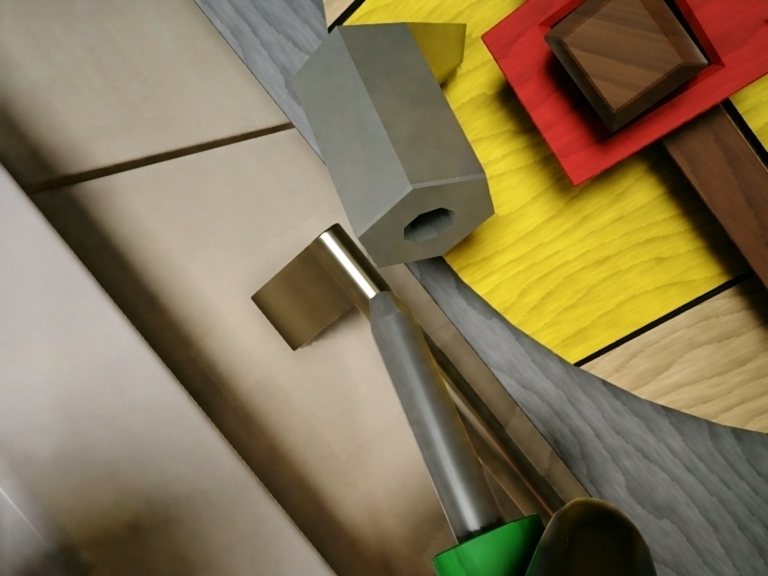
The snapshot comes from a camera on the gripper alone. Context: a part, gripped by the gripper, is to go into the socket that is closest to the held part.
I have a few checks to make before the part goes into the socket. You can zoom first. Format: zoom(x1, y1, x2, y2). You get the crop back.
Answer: zoom(160, 140, 520, 500)
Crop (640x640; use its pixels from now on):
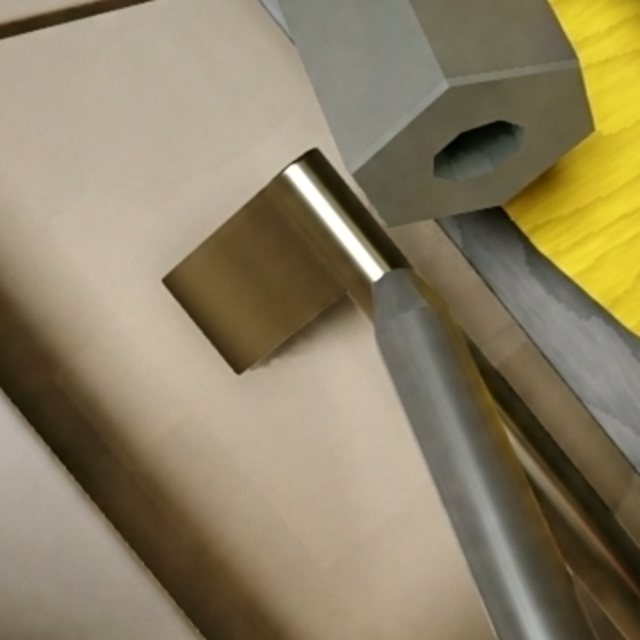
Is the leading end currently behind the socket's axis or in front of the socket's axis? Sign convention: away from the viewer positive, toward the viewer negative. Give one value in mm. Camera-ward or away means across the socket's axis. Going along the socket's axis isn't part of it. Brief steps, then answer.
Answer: Leading end at (391, 278), socket at (478, 152)
Gap along the axis ≈ 1.9 mm
Pushed straight in, it lands at (383, 259)
Its miss has a component of 60.5 px away from the viewer
Scale that way ≈ 5.18 px/mm
Offset = 60.5 / 5.18 = 11.7 mm
Final answer: 11.7
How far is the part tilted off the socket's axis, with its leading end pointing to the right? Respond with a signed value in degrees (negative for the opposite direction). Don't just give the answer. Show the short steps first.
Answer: Leading end at (391, 278)
30 mm back along its center line: (529, 598)
If it were straight, that would be at (523, 600)
The difference has a component of 6.0 px to the right
At about 12.66 px/mm, that's 6.0 / 12.66 = 0.5 mm
Its tail end leans asin(0.5 / 30) = 1° that way, so its leading end points to the left
Final answer: -1
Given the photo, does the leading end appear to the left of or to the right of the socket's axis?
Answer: left
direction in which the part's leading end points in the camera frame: [-0.36, -0.84, 0.41]
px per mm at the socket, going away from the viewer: 5.8
